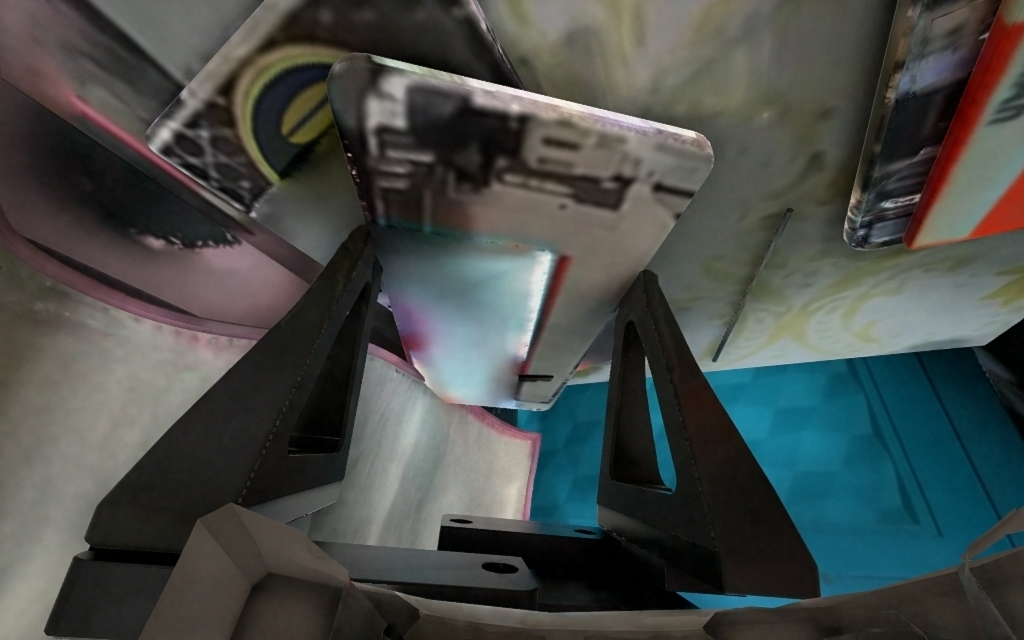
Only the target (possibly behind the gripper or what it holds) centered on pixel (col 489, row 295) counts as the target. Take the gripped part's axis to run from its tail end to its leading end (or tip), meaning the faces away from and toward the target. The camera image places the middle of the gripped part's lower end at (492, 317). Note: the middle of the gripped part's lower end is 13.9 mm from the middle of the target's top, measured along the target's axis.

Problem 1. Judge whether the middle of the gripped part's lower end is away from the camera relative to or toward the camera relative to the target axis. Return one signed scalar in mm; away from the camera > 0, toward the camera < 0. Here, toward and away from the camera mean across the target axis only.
-7.8
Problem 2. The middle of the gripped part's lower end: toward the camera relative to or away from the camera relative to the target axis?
toward
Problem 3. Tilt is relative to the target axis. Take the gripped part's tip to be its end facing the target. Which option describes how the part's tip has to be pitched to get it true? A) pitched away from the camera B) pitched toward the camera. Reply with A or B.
B
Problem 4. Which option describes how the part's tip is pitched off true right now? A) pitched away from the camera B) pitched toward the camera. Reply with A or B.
A
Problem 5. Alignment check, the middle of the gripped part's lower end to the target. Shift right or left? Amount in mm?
left, 1.9 mm
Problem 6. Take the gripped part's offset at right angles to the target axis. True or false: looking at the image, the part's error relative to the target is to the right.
True
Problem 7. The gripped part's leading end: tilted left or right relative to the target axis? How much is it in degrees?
right, 1 degree
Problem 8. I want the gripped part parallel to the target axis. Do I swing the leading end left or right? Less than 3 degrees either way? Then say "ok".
ok
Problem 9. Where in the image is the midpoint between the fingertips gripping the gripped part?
(508, 258)
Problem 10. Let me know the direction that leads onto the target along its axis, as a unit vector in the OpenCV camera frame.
[0.04, -0.87, 0.49]
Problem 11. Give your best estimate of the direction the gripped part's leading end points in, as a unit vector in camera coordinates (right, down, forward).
[0.04, -0.84, 0.54]
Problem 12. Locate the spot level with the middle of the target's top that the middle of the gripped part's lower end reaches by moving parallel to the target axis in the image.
(495, 285)
